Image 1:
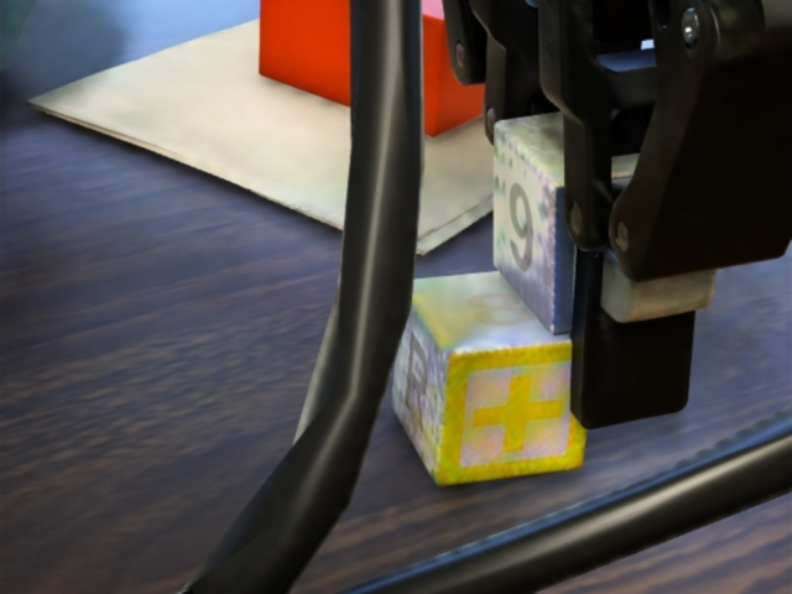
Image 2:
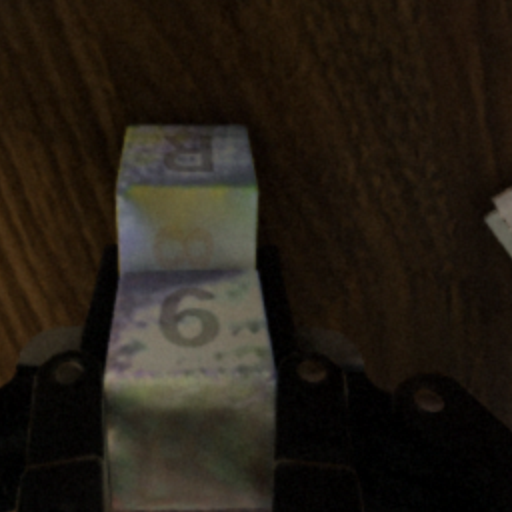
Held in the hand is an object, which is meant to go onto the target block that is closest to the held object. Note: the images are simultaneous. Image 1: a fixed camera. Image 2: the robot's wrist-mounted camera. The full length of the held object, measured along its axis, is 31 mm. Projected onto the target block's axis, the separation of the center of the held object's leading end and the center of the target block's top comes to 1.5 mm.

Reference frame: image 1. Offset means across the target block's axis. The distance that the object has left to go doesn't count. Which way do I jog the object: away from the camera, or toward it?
toward
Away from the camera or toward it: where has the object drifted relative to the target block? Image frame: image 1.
Away from it
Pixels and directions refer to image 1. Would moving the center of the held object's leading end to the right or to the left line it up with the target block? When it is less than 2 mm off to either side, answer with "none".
Left
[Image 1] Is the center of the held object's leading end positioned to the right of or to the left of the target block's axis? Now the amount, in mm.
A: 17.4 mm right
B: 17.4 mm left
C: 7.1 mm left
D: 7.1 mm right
A
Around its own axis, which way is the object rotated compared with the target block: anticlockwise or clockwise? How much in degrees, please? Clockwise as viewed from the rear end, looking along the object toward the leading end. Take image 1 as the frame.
Anticlockwise, 1°
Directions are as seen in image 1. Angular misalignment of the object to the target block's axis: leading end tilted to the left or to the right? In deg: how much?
Right, 4°
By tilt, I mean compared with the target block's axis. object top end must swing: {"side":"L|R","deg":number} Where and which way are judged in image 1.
{"side":"R","deg":4}
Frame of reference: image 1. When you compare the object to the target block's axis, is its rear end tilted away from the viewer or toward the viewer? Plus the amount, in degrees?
Toward, 2°
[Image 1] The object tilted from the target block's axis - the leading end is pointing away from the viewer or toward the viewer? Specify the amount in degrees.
Away, 2°
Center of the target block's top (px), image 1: (497, 307)
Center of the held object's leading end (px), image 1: (593, 288)
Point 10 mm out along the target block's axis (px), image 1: (501, 258)
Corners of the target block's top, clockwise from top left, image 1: (398, 278), (543, 264), (602, 337), (448, 354)
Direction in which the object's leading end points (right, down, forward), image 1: [0.01, 0.87, 0.49]
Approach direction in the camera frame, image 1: [-0.05, 0.88, 0.47]
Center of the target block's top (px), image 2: (187, 248)
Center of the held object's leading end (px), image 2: (190, 326)
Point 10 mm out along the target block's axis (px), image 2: (187, 280)
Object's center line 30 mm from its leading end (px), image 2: (191, 445)
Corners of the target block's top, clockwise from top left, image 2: (114, 188), (259, 187), (255, 304), (119, 304)
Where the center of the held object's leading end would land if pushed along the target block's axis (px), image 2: (189, 321)
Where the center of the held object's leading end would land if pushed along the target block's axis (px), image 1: (593, 296)
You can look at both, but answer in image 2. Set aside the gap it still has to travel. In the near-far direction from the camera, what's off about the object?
It's too far from the camera.
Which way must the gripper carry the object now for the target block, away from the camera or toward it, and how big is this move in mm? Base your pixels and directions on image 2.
Toward the camera, 19.3 mm.
